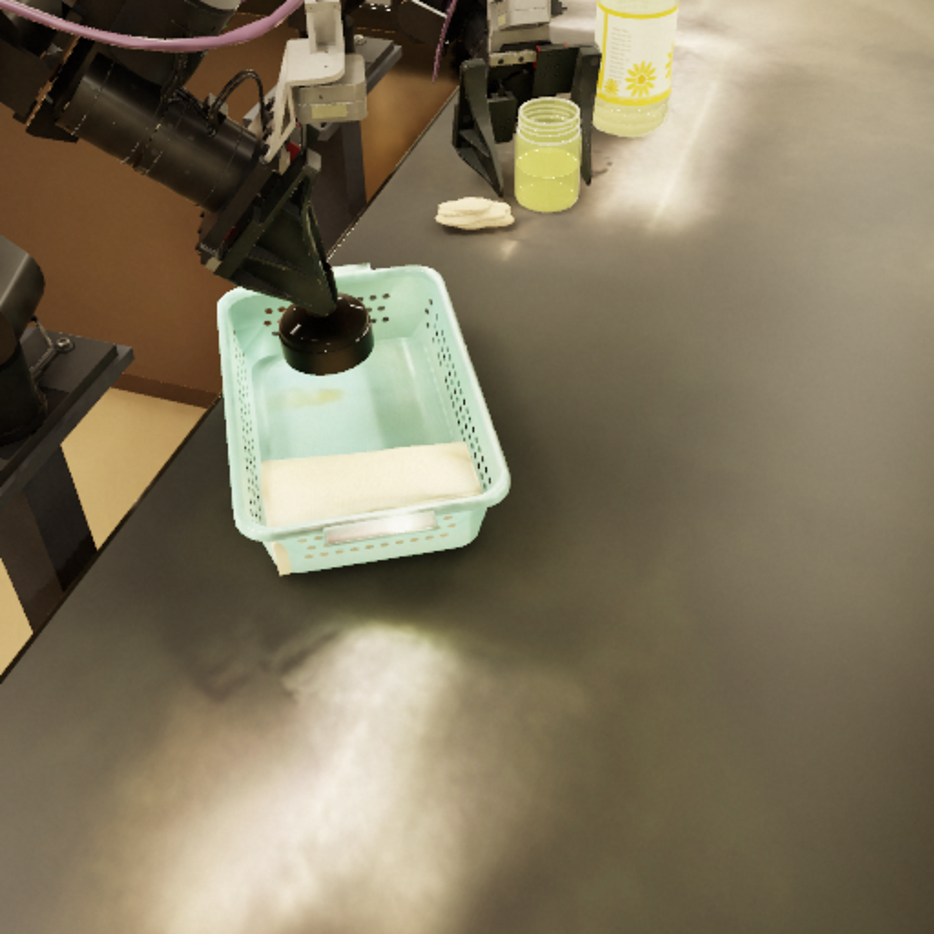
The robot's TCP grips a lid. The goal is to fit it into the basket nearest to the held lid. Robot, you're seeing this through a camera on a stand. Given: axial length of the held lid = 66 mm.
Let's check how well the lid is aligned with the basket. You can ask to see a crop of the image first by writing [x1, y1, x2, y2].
[140, 170, 620, 650]
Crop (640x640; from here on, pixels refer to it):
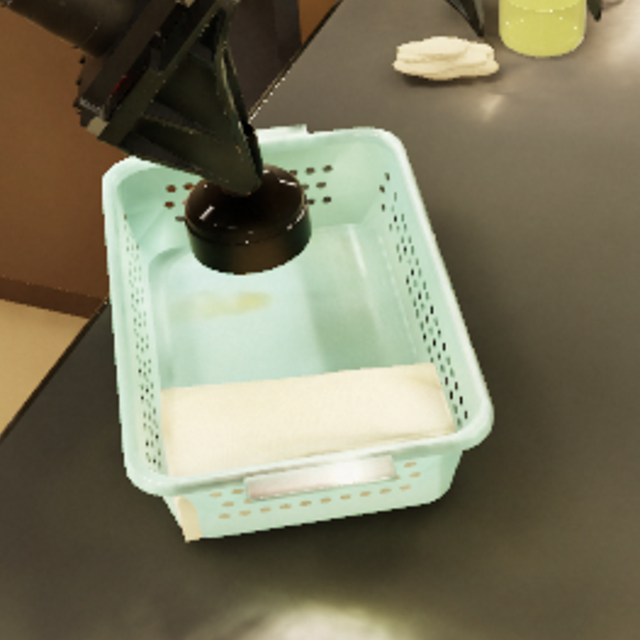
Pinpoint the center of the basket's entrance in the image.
(279, 282)
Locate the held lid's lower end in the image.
(251, 237)
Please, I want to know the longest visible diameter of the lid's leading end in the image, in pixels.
122 px
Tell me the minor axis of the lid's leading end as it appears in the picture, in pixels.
73 px
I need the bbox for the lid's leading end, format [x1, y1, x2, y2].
[190, 200, 312, 275]
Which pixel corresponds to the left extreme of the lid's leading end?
(190, 246)
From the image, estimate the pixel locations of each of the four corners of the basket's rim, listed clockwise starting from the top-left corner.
(108, 162), (389, 127), (490, 428), (137, 483)
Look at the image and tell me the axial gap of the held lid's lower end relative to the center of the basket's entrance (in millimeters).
12 mm
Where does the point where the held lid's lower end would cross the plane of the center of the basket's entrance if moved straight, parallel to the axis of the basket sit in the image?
(253, 254)
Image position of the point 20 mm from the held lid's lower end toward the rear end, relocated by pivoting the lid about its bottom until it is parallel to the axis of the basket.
(247, 206)
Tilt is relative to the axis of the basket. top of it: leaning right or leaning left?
left
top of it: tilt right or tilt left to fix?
right
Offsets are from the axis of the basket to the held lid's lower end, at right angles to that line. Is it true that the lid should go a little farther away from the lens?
No
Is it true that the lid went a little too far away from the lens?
Yes
